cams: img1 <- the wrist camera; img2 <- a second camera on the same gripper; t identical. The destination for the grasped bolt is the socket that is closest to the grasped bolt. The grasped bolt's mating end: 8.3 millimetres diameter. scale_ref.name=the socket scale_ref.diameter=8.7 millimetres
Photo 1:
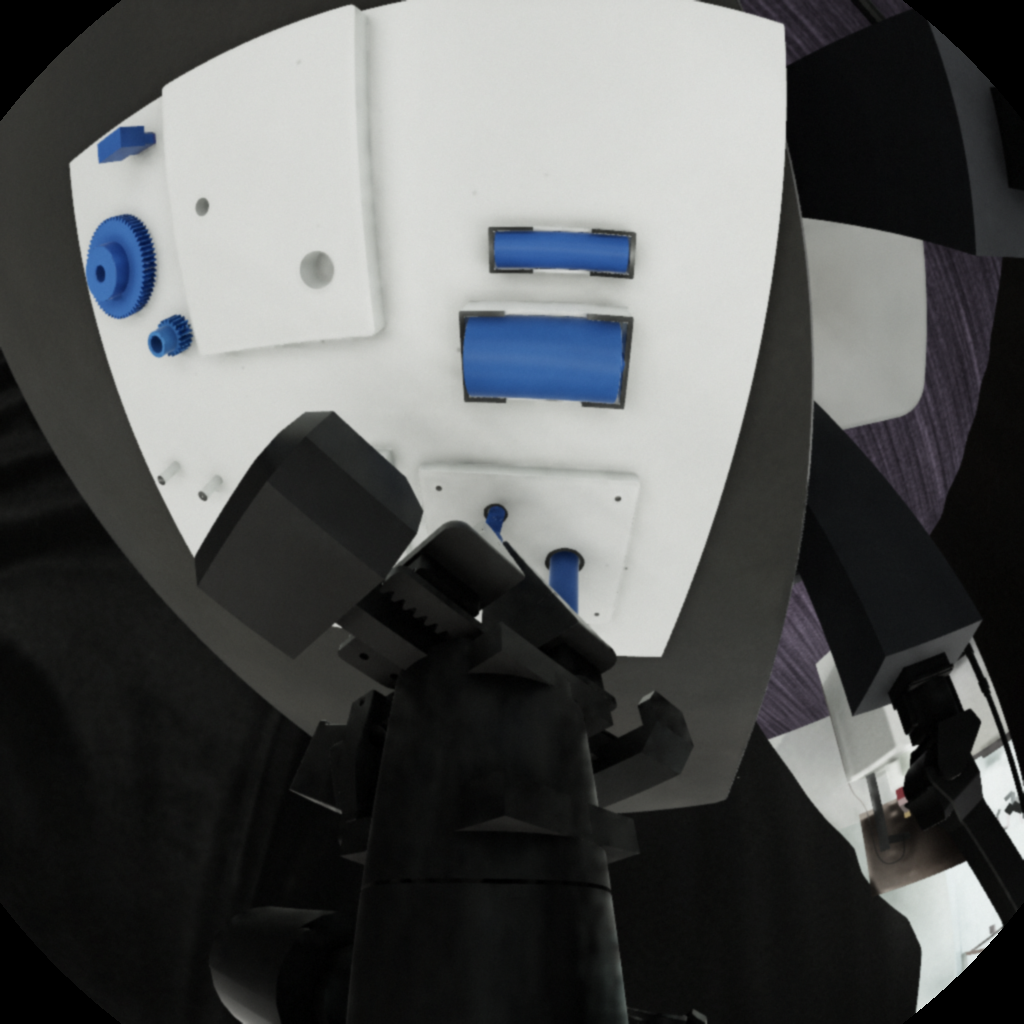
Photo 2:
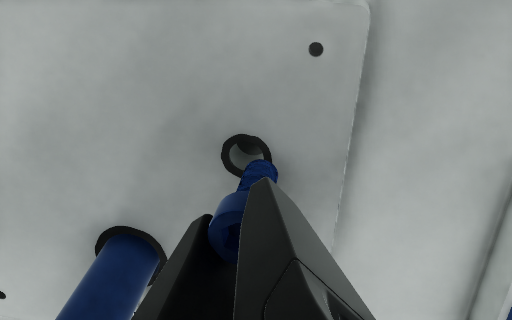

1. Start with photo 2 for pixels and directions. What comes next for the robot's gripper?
Move the grasped bolt 4.8 mm left. Then slide it straight in.
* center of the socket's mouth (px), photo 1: (495, 513)
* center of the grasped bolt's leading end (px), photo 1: (497, 512)
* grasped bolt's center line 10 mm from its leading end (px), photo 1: (493, 525)
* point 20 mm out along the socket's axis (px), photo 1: (489, 539)
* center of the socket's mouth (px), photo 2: (246, 157)
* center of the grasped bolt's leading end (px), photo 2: (261, 173)
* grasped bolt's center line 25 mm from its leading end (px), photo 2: (242, 229)
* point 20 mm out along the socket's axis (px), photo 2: (230, 198)
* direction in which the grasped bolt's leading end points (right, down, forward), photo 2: [0.16, -0.43, 0.89]
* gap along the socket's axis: 4.5 mm
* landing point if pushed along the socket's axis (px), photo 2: (263, 165)
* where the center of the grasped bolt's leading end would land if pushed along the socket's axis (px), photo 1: (498, 506)
